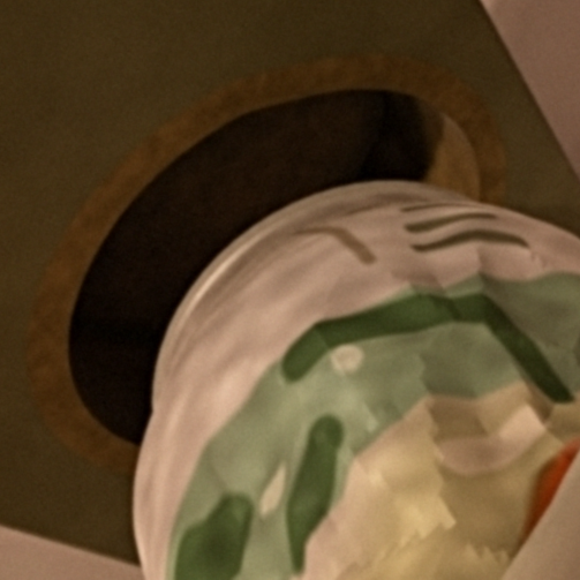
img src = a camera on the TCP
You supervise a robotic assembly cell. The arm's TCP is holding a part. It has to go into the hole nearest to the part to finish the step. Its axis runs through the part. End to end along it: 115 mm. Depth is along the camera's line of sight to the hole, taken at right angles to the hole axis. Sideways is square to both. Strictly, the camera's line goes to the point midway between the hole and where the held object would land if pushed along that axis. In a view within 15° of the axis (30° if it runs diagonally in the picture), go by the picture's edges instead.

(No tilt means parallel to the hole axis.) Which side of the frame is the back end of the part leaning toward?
Left
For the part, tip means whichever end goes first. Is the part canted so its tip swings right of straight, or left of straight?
Right
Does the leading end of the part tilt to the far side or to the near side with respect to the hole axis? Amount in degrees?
Far side, 20°
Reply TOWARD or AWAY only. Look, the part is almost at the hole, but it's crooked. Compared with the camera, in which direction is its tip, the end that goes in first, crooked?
AWAY
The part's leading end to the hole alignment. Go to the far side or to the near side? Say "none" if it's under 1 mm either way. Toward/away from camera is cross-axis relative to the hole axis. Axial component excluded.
none
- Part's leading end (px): [361, 370]
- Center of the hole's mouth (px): [295, 283]
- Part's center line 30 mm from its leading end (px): [453, 514]
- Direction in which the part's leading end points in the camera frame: [-0.37, -0.39, 0.84]
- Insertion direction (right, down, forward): [-0.55, -0.57, 0.61]
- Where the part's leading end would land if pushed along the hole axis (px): [292, 284]
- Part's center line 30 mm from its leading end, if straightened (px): [498, 544]
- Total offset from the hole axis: 0.4 mm
